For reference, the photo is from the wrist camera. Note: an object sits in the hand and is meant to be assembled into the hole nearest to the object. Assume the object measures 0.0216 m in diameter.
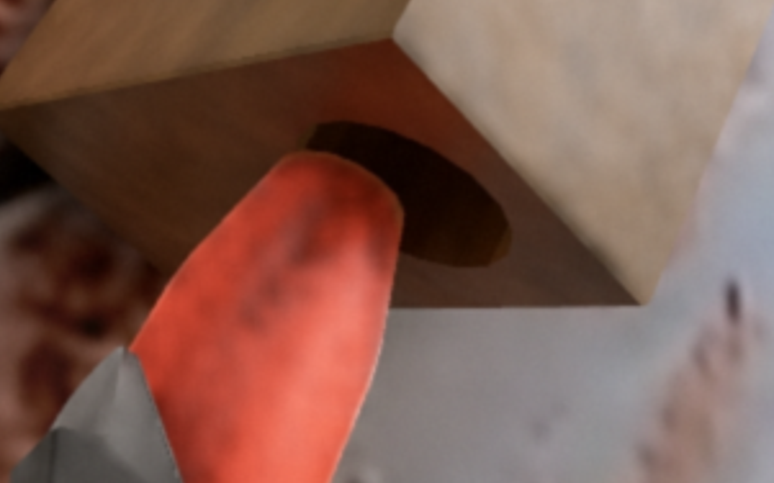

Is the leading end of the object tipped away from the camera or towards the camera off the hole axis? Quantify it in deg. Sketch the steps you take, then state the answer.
If it were straight, the object would be seen about 65° from end-on
It's seen about 60° from end-on
Its tail end leans 65 - 60 = 5° towards the camera, so its leading end points away from the camera
Answer: 5 deg away
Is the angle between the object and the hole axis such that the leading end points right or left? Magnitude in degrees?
2 deg left
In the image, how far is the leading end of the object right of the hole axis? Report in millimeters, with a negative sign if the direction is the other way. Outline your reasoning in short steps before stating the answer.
Leading end at (339,195), hole at (402,196)
Gap along the axis ≈ 4.1 mm
Pushed straight in, it lands at (357,163)
Its miss has a component of 55.5 px left
Scale that way ≈ 9.88 px/mm
Offset = 55.5 / 9.88 = 5.6 mm
Answer: -5.6
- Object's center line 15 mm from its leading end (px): (276,319)
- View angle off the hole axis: 64 deg
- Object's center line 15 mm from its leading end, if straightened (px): (269,320)
